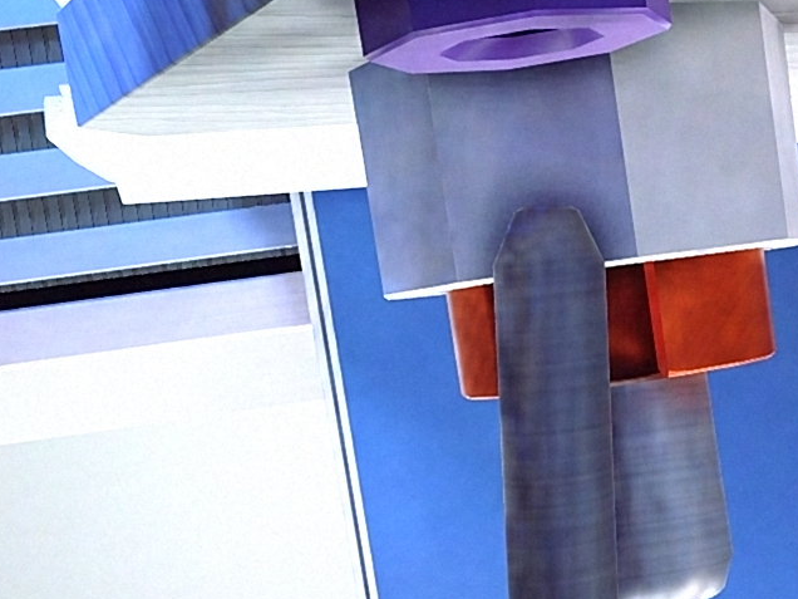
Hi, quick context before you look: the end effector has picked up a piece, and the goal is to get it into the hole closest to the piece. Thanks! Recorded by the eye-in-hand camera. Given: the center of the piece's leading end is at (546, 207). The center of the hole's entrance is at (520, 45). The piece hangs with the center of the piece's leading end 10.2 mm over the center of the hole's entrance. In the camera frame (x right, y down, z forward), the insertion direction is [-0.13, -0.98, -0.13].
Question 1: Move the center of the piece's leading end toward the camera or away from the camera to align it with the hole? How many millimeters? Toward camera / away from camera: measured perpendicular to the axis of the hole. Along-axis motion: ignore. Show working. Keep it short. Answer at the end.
Leading end at (546, 207), hole at (520, 45)
Gap along the axis ≈ 10.2 mm
Pushed straight in, it lands at (522, 40)
Its miss has a component of 4.5 px toward the camera
Scale that way ≈ 2.65 px/mm
Offset = 4.5 / 2.65 = 1.7 mm
Final answer: 1.7 mm away
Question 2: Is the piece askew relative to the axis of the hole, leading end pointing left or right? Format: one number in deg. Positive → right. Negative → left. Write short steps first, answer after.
Leading end at (546, 207)
20 mm back along its center line: (560, 526)
If it were straight, that would be at (592, 522)
The difference has a component of 32.2 px left
At about 15.74 px/mm, that's 32.2 / 15.74 = 2.0 mm
Its tail end leans asin(2.0 / 20) = 6° that way, so its leading end points right
Final answer: 6
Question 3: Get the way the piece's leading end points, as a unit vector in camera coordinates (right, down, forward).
[-0.04, -1.00, -0.09]
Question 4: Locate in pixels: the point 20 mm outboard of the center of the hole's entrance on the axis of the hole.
(567, 362)
